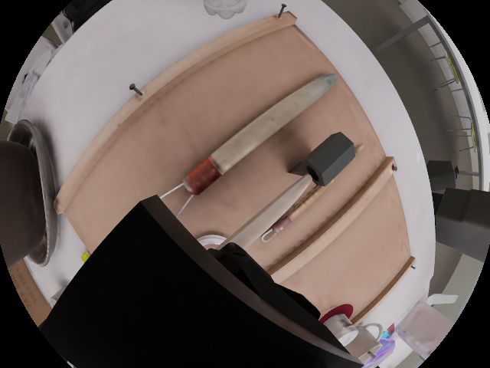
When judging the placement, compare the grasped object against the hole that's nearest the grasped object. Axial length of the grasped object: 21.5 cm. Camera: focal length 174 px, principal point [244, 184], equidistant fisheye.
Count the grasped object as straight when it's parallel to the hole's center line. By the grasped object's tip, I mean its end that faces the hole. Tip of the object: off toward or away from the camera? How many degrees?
Away, 8°
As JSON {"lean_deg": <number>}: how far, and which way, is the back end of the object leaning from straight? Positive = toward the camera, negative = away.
{"lean_deg": 8}
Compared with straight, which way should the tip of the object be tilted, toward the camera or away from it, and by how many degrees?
Toward the camera, 8°
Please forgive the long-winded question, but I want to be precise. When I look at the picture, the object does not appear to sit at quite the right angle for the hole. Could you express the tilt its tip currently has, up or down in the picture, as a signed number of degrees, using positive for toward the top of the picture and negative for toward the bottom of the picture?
+3°
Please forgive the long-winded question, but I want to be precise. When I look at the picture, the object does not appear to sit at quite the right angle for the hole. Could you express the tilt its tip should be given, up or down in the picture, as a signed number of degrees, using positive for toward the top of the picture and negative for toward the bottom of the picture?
-3°
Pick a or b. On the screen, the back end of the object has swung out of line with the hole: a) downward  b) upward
a
